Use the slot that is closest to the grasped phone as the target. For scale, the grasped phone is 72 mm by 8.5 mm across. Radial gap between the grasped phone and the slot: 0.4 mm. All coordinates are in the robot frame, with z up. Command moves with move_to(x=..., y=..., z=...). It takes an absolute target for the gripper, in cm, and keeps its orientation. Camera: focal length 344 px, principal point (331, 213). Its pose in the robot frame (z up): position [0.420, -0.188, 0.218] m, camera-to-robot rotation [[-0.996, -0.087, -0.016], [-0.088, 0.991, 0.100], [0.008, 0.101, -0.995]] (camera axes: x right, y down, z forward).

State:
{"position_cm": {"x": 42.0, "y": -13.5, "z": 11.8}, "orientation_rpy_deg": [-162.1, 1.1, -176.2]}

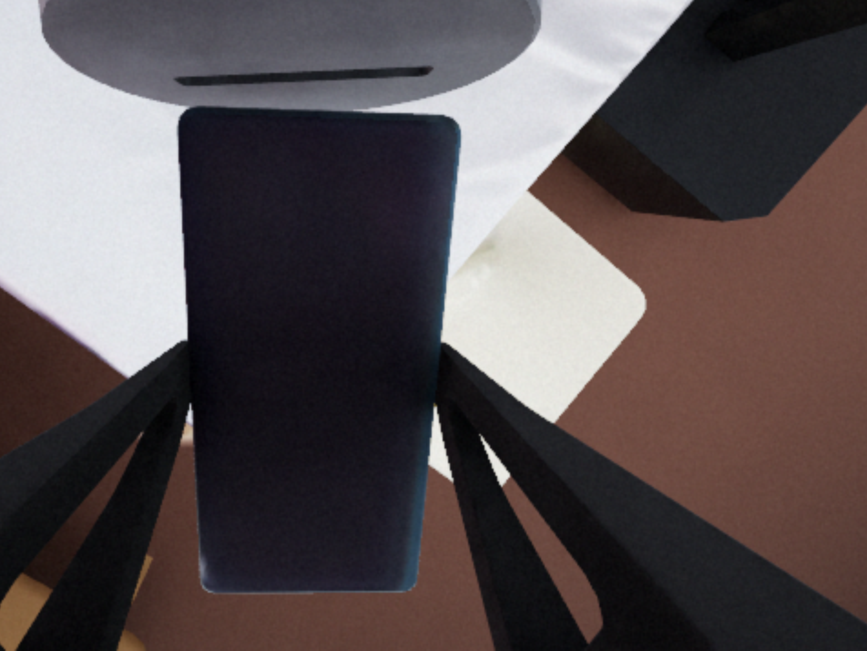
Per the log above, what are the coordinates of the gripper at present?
{"x": 42.0, "y": -13.5, "z": 11.8}
